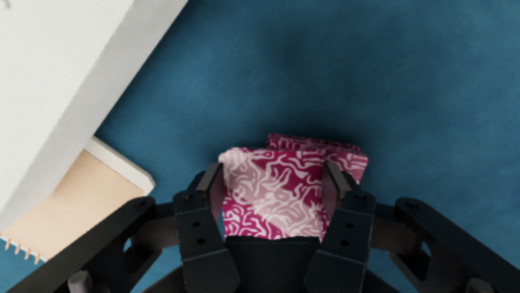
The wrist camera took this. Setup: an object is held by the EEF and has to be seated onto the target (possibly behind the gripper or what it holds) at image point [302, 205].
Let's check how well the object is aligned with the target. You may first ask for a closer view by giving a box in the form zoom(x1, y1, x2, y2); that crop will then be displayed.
zoom(200, 23, 470, 293)
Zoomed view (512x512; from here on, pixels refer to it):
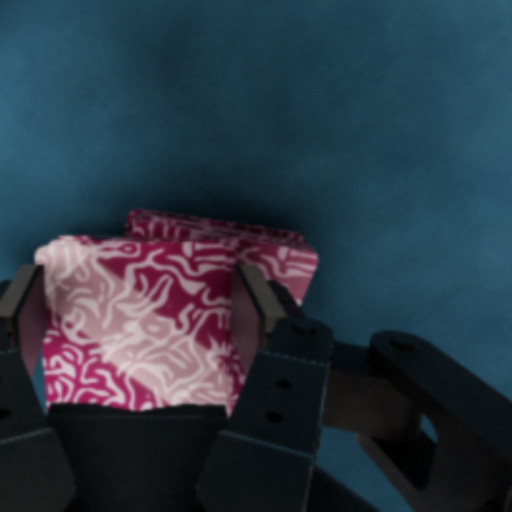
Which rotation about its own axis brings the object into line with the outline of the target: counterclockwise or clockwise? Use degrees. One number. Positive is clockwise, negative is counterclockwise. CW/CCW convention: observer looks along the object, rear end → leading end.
10
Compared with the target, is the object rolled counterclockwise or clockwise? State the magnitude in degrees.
counterclockwise, 10°
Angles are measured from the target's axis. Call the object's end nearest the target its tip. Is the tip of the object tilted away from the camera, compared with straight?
Yes
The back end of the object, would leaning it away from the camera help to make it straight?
Yes
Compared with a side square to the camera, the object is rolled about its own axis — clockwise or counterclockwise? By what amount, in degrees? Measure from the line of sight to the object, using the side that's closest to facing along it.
clockwise, 2°
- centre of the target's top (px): (194, 345)
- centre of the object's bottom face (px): (141, 369)
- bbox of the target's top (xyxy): [93, 218, 322, 446]
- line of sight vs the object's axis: 28°
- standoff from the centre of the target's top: 12.8 mm
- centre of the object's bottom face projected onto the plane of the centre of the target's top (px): (143, 342)
